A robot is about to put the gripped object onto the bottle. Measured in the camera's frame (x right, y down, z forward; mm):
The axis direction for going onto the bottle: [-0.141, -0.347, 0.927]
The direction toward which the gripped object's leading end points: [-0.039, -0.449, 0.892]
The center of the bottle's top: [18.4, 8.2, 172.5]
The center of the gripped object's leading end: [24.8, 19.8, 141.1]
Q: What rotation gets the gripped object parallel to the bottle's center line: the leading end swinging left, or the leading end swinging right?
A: left
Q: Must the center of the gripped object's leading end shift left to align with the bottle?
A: yes
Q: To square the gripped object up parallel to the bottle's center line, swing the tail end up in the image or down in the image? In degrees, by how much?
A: up, 6°
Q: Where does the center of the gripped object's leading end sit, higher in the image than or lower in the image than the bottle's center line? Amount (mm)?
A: higher, 0.1 mm
